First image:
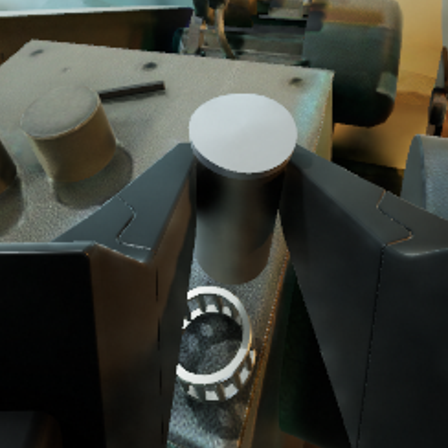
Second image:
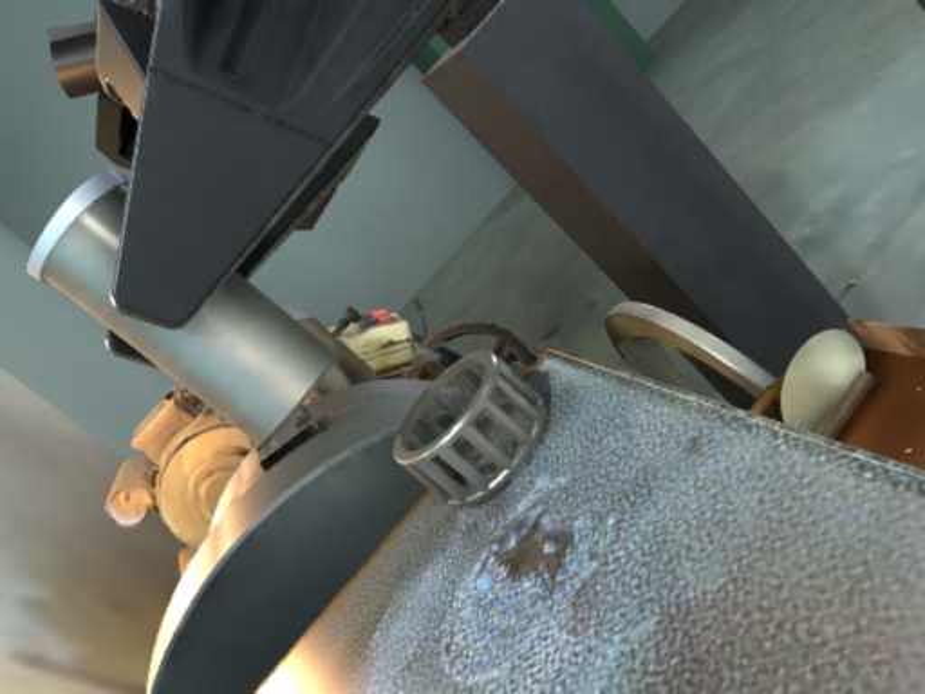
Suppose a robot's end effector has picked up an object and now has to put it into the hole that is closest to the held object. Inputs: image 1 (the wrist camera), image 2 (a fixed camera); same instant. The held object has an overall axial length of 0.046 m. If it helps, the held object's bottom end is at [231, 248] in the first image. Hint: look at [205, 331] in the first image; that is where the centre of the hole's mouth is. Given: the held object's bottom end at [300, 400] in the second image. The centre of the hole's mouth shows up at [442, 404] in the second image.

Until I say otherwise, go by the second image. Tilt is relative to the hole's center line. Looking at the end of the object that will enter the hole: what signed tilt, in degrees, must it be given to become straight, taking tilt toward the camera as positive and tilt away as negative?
-10°
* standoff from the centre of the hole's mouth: 18 mm
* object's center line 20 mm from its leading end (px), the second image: [205, 324]
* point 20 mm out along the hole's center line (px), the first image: [192, 294]
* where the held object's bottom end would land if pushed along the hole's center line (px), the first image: [239, 282]

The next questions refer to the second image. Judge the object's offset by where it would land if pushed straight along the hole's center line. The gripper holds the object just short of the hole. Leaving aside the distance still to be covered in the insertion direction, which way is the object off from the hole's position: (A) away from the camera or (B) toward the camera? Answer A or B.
A

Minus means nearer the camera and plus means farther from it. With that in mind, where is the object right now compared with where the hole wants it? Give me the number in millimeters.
+5 mm
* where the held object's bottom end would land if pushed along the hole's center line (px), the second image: [378, 464]
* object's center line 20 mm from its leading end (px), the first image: [235, 203]
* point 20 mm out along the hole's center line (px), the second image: [355, 327]

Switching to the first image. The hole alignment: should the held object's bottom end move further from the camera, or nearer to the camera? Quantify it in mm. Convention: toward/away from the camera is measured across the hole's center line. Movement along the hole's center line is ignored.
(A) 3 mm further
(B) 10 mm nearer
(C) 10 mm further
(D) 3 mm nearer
B
